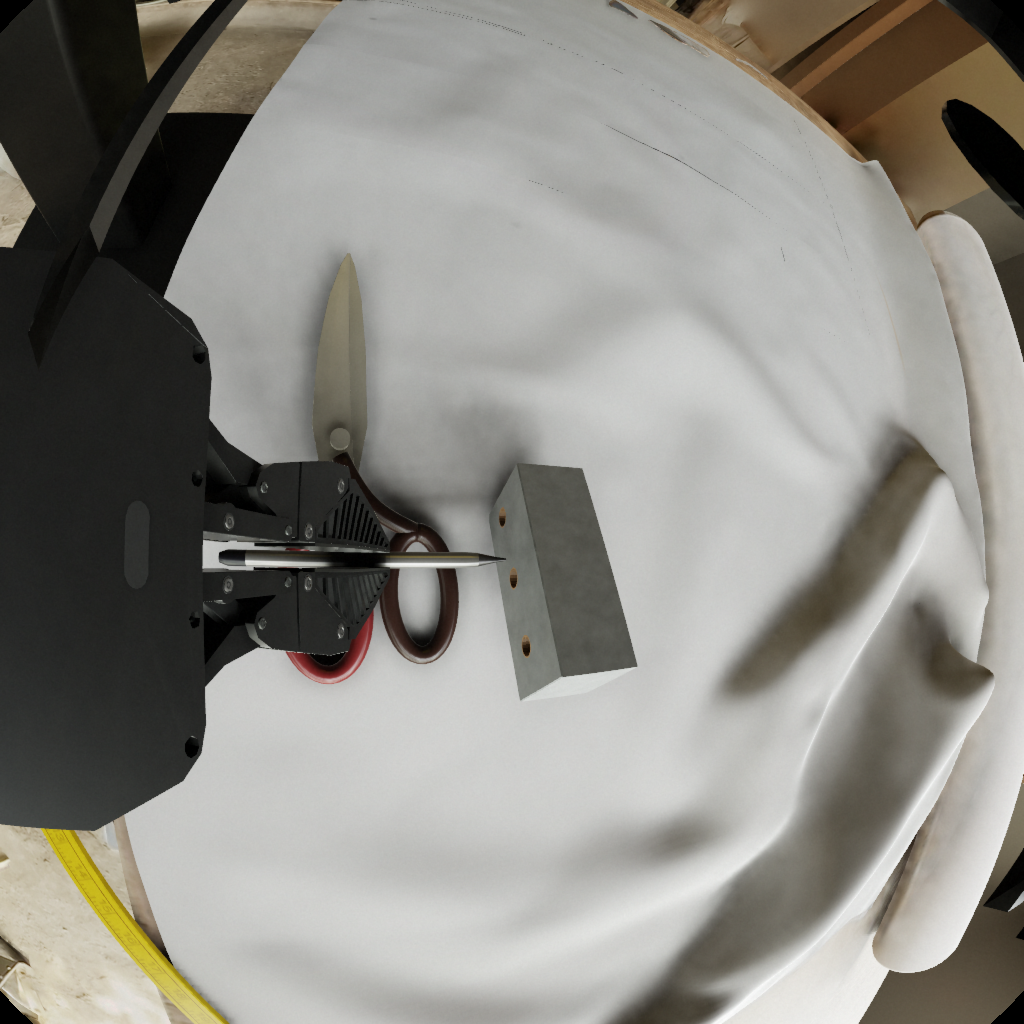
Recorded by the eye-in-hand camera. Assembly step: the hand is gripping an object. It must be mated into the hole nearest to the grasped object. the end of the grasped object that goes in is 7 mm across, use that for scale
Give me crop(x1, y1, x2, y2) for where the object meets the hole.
crop(440, 500, 540, 600)
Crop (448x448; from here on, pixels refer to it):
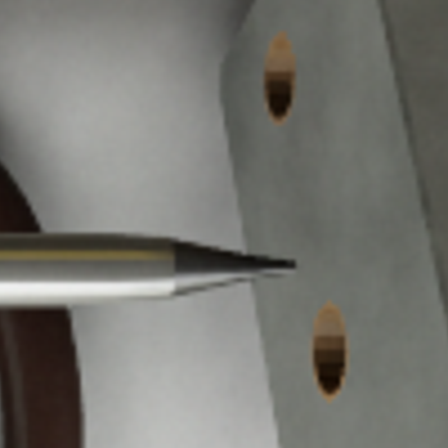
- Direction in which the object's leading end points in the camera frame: [0.95, 0.02, 0.31]
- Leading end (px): [297, 266]
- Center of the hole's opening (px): [329, 351]
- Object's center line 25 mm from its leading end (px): [61, 269]

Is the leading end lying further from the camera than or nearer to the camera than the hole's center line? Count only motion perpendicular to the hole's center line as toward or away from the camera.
Further

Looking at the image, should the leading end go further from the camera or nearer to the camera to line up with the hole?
Nearer
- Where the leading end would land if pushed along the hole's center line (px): [313, 266]

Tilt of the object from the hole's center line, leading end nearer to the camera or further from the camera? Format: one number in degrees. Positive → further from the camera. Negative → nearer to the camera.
-3
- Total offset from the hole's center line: 10 mm
